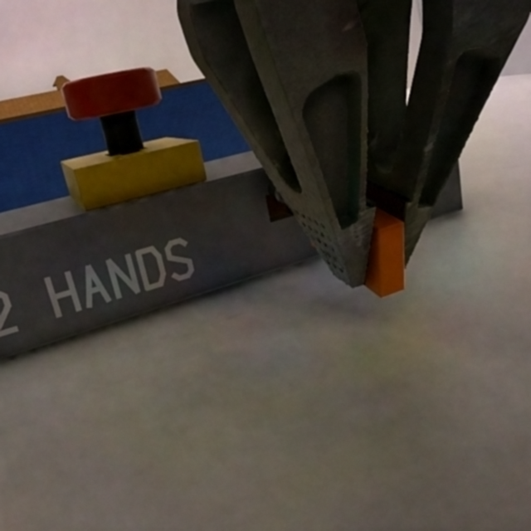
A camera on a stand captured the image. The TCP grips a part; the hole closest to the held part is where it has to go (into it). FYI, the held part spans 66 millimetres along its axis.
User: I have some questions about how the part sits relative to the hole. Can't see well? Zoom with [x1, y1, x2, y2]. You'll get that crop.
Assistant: [220, 110, 350, 240]
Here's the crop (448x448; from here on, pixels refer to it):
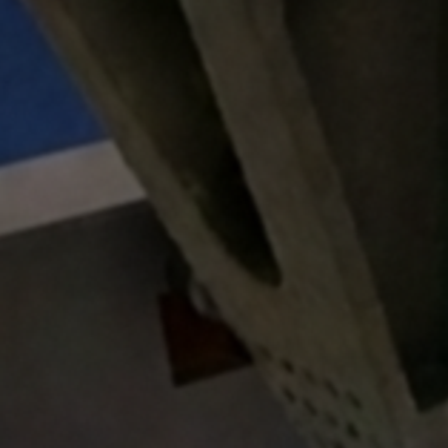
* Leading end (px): (199, 261)
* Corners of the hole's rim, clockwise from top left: (156, 295), (241, 271), (258, 363), (173, 388)
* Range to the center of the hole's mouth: 20.8 cm
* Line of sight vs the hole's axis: 26.2°
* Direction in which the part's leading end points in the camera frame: [-0.41, -0.39, 0.82]
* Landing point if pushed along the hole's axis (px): (195, 260)
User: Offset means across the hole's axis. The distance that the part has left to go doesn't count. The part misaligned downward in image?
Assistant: No
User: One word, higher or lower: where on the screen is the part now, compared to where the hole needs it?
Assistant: higher
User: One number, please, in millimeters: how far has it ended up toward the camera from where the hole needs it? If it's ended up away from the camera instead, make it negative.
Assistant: +3.3 mm
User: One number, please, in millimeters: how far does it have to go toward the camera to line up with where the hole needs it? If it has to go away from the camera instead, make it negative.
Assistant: -3.3 mm
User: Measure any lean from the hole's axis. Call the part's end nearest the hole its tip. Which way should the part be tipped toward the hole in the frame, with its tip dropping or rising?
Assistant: dropping
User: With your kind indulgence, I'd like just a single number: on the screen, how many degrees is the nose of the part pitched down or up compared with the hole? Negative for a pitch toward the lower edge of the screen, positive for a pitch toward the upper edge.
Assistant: +9.5°
